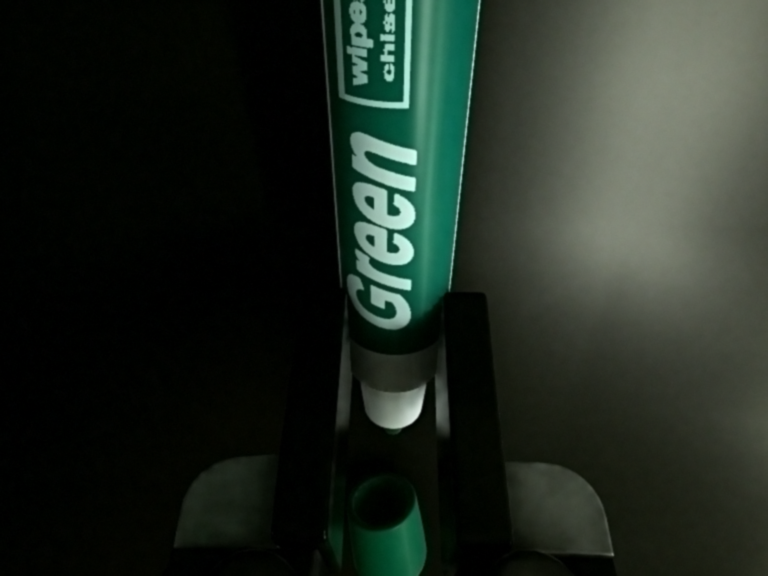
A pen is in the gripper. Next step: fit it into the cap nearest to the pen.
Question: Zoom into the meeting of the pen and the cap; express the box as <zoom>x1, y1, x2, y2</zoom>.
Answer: <zoom>170, 216, 530, 576</zoom>
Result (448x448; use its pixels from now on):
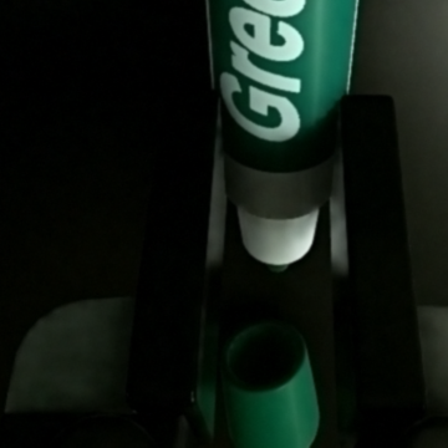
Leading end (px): [277, 264]
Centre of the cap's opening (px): [262, 353]
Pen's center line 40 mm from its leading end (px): [280, 71]
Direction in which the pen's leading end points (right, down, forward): [0.00, 0.77, 0.64]
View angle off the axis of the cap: 37°
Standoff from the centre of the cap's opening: 25 mm
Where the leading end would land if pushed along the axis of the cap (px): [297, 359]
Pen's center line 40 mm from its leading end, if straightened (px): [231, 56]

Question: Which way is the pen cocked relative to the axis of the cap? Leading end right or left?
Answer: Left

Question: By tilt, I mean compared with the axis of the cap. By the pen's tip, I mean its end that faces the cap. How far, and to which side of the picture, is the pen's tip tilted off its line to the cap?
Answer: 8° to the left

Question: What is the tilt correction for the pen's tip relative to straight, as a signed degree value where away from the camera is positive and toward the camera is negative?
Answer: -8°

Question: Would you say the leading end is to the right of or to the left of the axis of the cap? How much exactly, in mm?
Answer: Right, 6 mm

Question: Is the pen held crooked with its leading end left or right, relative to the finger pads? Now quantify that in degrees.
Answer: 0°

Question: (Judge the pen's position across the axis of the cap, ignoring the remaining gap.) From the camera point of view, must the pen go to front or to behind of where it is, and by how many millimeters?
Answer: To behind, 3 mm
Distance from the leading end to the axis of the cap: 7 mm
